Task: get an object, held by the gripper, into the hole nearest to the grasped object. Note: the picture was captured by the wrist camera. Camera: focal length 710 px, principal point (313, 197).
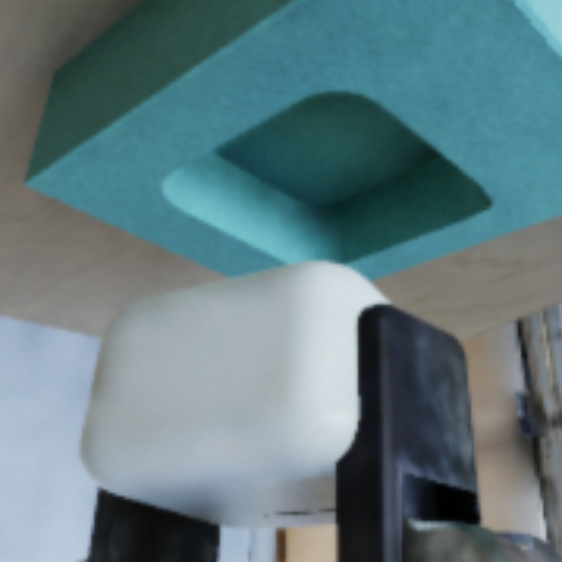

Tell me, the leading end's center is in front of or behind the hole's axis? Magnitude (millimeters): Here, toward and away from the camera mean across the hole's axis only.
in front, 2 mm
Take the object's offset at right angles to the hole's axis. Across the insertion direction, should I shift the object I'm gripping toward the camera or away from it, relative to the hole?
I should shift it away from the camera.
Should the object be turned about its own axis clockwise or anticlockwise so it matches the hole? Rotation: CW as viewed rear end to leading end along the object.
anticlockwise
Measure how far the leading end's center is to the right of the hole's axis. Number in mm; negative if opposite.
-7
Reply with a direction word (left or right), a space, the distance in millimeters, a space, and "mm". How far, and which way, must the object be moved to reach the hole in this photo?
right 7 mm
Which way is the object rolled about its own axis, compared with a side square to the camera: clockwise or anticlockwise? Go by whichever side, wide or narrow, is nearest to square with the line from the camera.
anticlockwise
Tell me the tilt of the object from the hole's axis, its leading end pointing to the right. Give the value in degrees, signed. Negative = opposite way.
1
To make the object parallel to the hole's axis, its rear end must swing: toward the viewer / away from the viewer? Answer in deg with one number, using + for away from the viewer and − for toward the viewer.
2
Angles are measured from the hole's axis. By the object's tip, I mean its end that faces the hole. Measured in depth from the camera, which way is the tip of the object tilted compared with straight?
Away from the camera
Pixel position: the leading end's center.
(283, 323)
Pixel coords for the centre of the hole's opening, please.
(325, 197)
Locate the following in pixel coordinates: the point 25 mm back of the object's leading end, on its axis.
(274, 479)
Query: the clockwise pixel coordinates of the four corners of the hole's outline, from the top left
(141, 190), (343, 75), (505, 204), (313, 276)
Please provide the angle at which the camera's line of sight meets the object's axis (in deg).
66°
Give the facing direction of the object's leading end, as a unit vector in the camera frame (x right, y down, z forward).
[0.03, -0.83, 0.56]
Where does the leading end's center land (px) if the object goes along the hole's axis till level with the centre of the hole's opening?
(288, 190)
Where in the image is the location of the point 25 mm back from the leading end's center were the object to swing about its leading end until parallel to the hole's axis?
(277, 480)
